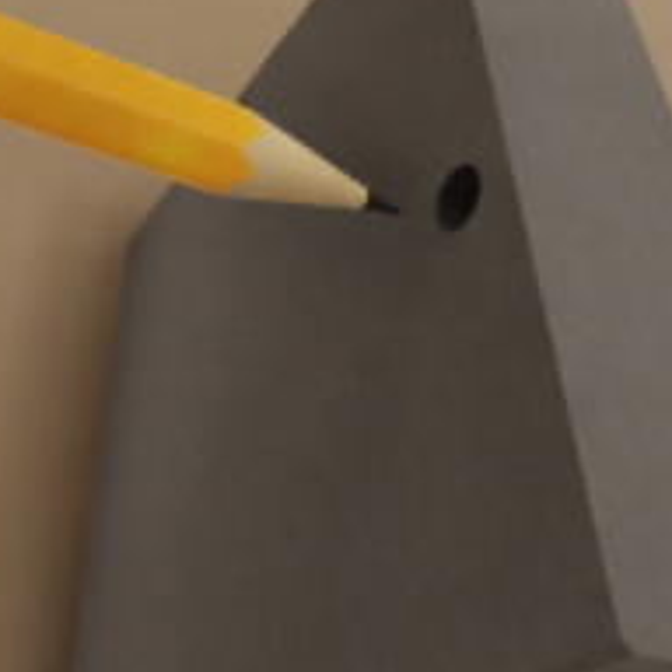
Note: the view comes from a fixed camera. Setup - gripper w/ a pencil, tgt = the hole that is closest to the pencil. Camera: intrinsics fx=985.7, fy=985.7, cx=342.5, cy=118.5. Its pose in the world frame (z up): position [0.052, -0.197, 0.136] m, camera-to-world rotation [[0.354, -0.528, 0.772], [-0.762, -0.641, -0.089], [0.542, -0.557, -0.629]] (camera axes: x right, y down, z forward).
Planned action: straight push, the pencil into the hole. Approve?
Not yet. Shift the pencil 2.8 mm toward the top of the picture and 3.2 mm nearer to the camera. Then push it straight in.

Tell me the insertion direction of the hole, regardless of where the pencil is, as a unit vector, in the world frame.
[0.43, -0.90, 0.00]

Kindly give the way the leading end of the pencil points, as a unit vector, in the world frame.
[0.43, -0.90, 0.03]
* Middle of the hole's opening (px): [457, 198]
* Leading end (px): [402, 212]
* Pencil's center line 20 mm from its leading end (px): [185, 135]
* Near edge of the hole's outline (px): [476, 204]
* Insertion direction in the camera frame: [0.84, 0.35, 0.42]
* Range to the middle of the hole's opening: 8.3 cm
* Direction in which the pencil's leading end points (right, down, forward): [0.85, 0.34, 0.40]
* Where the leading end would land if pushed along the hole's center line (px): [426, 222]
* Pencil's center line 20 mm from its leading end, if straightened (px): [187, 131]
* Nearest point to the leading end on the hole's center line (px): [432, 188]
